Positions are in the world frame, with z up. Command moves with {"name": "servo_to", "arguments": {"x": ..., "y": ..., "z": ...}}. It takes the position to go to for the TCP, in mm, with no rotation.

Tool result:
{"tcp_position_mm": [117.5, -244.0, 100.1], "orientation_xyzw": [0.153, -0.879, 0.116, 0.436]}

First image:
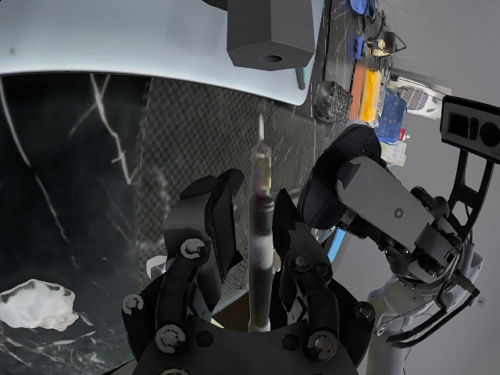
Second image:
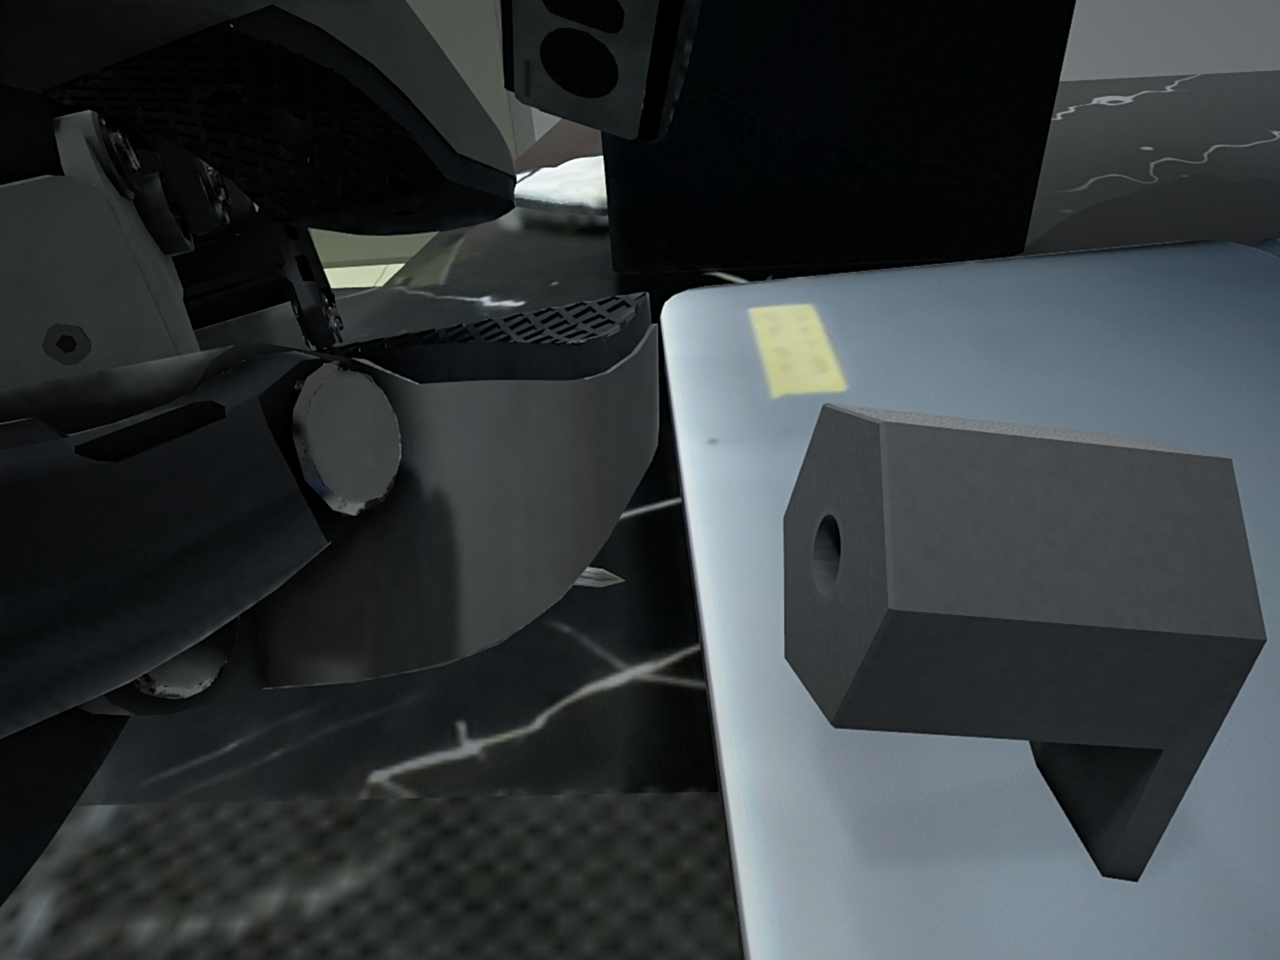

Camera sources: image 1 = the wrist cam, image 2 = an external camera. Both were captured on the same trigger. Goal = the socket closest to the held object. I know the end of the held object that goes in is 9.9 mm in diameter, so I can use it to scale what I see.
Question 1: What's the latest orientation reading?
[0.153, -0.879, 0.116, 0.436]

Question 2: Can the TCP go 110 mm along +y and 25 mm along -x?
{"name": "servo_to", "arguments": {"x": 92.5, "y": -134.0, "z": 100.1}}
